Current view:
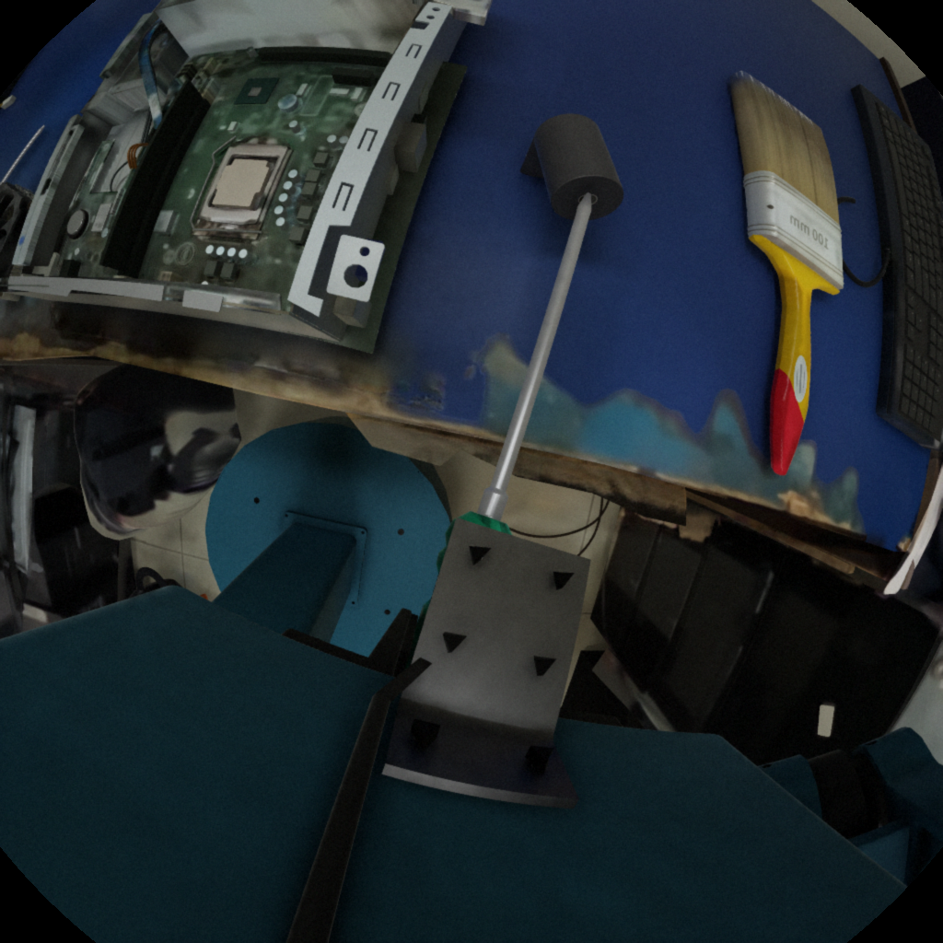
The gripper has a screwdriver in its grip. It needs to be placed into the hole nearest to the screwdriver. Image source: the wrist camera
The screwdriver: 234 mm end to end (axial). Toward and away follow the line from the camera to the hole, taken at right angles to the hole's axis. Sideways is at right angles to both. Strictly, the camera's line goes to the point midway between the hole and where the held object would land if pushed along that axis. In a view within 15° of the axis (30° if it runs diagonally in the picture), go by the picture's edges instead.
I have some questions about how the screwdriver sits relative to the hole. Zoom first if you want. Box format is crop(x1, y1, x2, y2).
crop(540, 160, 640, 260)
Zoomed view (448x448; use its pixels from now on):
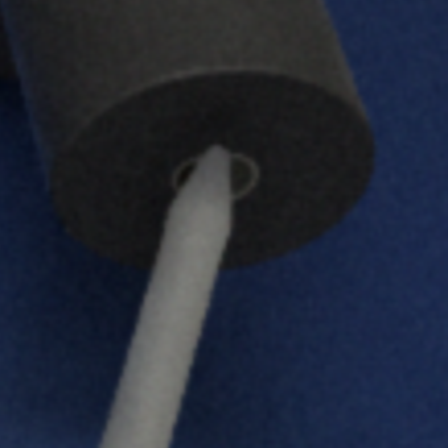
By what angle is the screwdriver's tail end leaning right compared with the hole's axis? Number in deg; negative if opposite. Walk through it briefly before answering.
Leading end at [219, 150]
30 mm back along its center line: [158, 354]
If it were straight, that would be at [284, 378]
The difference has a component of 115.0 px left
At about 10.2 px/mm, that's 115.0 / 10.2 = 11.3 mm
Its tail end leans asin(11.3 / 30) = 22° that way, so its leading end points right
=> -22
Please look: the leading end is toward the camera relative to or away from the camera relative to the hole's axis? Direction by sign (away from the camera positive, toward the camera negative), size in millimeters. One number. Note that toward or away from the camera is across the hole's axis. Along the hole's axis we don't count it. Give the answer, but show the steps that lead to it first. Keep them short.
Leading end at [219, 150], hole at [215, 178]
Gap along the axis ≈ 2.5 mm
Pushed straight in, it lands at [214, 133]
Its miss has a component of 44.3 px toward the camera
Scale that way ≈ 5.75 px/mm
Offset = 44.3 / 5.75 = 7.7 mm
=> -7.7
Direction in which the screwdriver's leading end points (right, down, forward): [0.32, -0.94, 0.06]
